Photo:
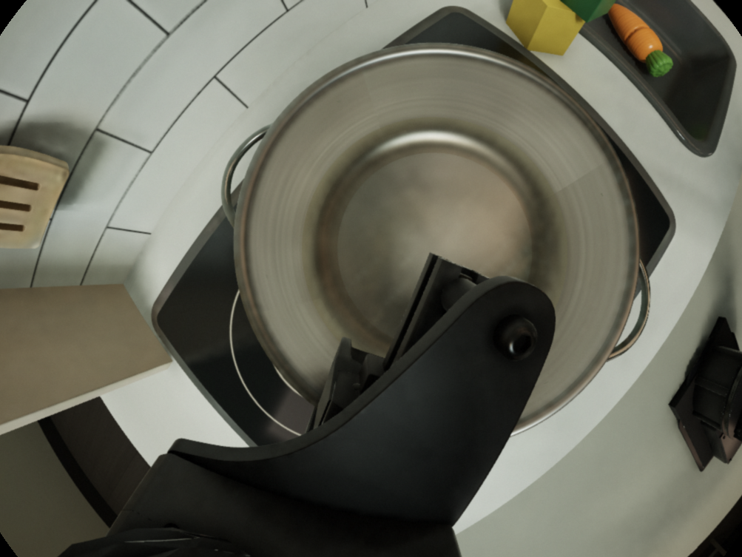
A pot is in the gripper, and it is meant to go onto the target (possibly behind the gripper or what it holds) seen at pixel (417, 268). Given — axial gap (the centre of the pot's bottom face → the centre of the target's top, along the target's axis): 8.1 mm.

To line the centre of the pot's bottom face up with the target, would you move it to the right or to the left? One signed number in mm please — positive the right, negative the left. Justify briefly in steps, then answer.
Leading end at (436, 247), target at (417, 268)
Gap along the axis ≈ 8.1 mm
Pushed straight on, it lands at (434, 248)
Its miss has a component of 17.5 px to the right
Scale that way ≈ 2.25 px/mm
Offset = 17.5 / 2.25 = 7.8 mm
Answer: -7.8
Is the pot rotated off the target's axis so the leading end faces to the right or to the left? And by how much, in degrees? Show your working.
Leading end at (436, 247)
50 mm back along its center line: (446, 228)
If it were straight, that would be at (452, 231)
The difference has a component of 6.0 px to the left
At about 3.84 px/mm, that's 6.0 / 3.84 = 1.6 mm
Its rear end leans asin(1.6 / 50) = 2° that way, so its leading end points to the right
Answer: right, 2°
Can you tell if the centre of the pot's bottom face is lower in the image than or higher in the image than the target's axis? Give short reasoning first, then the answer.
Leading end at (436, 247), target at (417, 268)
Gap along the axis ≈ 8.1 mm
Pushed straight on, it lands at (434, 248)
Its miss has a component of 19.7 px toward the top of the picture
Scale that way ≈ 2.26 px/mm
Offset = 19.7 / 2.26 = 8.7 mm
Answer: higher
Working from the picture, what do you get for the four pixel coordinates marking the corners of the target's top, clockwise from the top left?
(455, 9), (672, 222), (356, 529), (153, 319)
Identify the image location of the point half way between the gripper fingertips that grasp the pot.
(360, 380)
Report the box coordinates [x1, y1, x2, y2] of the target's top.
[153, 9, 672, 529]
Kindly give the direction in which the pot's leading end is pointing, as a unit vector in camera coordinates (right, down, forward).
[0.16, -0.02, 0.99]
